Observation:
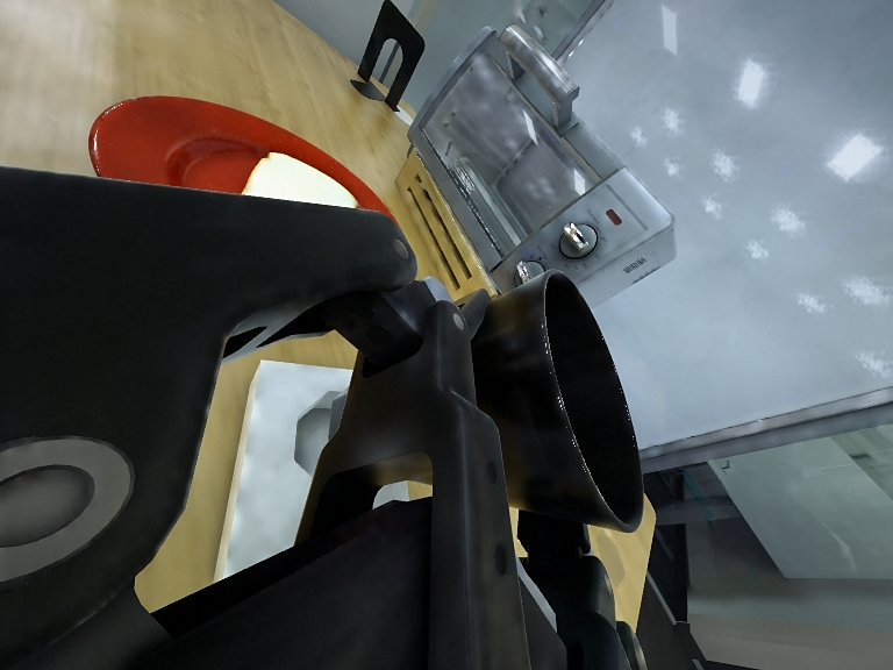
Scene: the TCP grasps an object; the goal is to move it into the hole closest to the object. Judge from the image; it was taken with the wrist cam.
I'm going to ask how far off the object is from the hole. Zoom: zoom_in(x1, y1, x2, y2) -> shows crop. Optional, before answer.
zoom_in(280, 110, 720, 550)
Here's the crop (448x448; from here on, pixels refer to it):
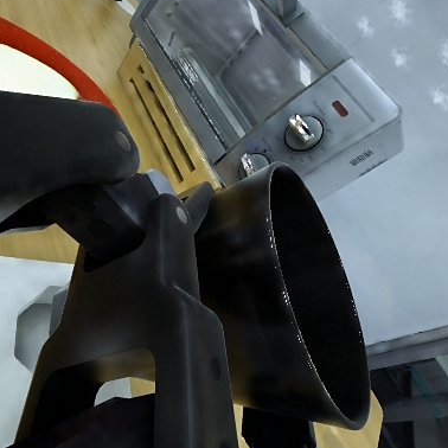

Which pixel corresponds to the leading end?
[90, 316]

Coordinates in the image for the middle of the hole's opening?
[67, 330]

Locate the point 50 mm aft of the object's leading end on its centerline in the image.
[147, 306]

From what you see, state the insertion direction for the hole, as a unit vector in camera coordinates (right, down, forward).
[-0.62, 0.51, 0.60]

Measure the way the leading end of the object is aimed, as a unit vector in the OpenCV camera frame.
[-0.74, 0.29, 0.61]

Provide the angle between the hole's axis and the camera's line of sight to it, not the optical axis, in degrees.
25 deg

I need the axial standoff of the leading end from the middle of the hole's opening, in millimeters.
13.8 mm

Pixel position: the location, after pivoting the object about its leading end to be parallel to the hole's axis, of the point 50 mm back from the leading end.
[135, 284]

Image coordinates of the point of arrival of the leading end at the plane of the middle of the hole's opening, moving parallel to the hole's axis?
[80, 323]

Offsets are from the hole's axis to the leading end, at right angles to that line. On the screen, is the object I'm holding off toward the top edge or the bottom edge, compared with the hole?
top

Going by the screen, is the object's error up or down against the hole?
The error is up on the screen.

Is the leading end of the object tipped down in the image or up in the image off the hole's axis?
Up

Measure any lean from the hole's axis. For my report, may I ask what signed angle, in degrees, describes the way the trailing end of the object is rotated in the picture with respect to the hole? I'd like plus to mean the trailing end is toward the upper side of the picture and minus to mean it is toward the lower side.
-10°
